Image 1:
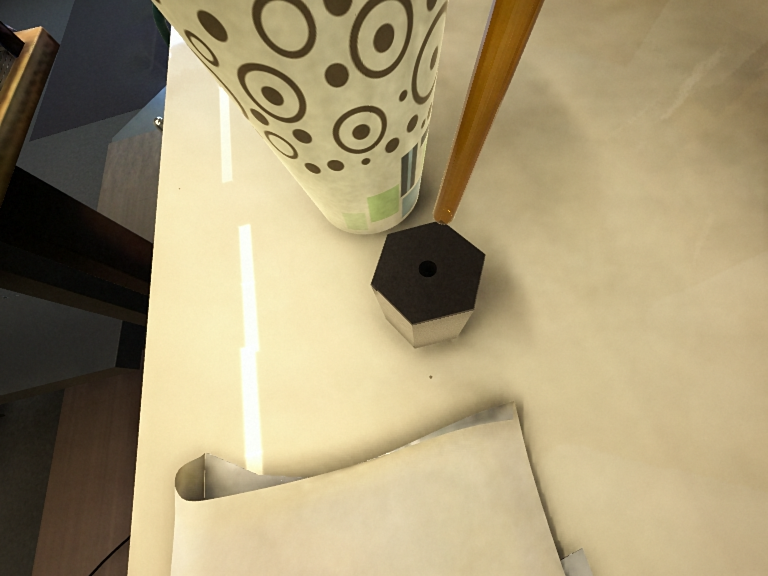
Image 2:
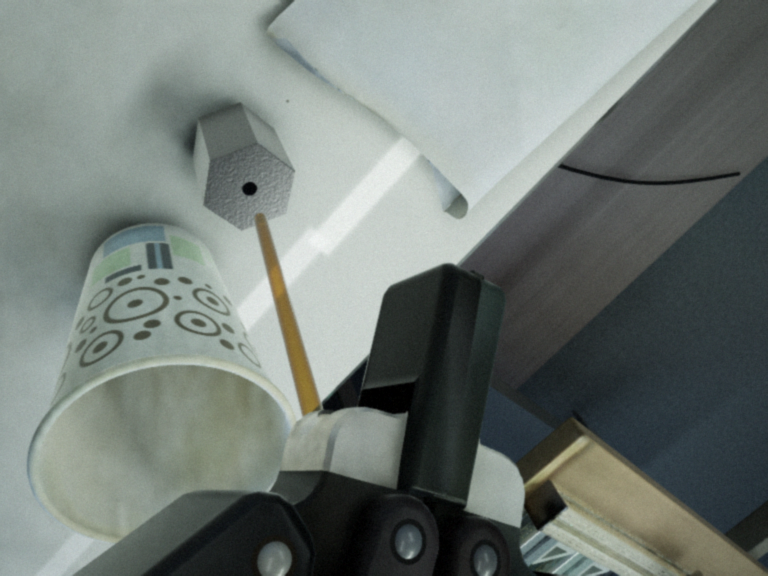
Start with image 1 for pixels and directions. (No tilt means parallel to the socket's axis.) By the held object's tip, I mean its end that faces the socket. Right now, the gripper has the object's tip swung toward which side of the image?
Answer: Left

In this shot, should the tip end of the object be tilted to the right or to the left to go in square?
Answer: It should be tilted to the right.

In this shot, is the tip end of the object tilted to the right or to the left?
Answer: It's tilted to the left.

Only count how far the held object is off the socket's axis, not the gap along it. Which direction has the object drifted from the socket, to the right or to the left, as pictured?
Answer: It has drifted to the right.

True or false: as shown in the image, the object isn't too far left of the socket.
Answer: True

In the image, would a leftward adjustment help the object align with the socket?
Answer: Yes
